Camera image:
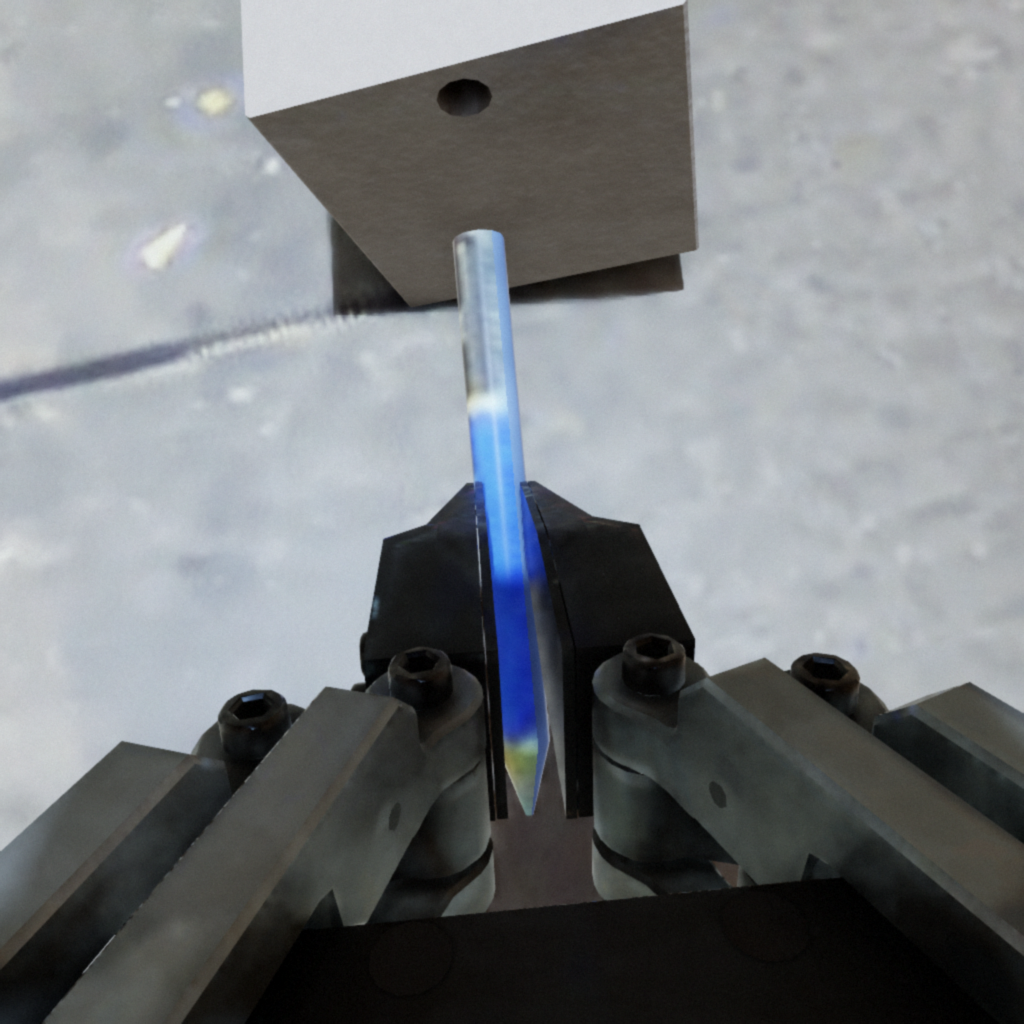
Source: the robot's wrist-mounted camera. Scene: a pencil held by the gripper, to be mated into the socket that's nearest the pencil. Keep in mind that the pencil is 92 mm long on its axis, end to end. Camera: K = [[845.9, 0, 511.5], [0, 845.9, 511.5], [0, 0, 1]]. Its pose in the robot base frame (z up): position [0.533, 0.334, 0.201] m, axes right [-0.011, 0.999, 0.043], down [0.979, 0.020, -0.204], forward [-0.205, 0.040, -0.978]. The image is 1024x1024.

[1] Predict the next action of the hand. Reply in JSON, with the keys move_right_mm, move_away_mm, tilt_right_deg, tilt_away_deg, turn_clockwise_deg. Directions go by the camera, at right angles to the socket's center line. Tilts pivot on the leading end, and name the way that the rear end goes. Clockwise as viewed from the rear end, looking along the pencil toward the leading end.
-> {"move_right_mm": 0.0, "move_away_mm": -1.8, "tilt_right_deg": 0, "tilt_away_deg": -8, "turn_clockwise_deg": 0}
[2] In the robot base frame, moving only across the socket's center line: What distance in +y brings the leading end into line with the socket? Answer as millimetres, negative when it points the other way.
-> -0.1
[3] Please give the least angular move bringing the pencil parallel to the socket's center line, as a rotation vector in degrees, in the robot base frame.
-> [1, -8, 0]
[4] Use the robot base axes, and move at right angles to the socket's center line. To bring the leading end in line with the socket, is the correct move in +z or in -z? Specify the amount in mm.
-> +z, 1.8 mm
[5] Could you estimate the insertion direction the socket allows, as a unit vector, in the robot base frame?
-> [-0.99, -0.11, 0.00]
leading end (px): (478, 240)
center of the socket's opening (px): (464, 98)
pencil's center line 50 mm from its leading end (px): (505, 546)
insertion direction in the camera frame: [-0.10, -0.98, 0.20]
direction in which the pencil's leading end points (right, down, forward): [-0.09, -0.99, 0.07]
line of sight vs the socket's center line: 52°
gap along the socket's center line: 24.8 mm
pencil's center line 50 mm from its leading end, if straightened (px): (507, 542)
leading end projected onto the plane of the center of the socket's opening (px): (465, 105)
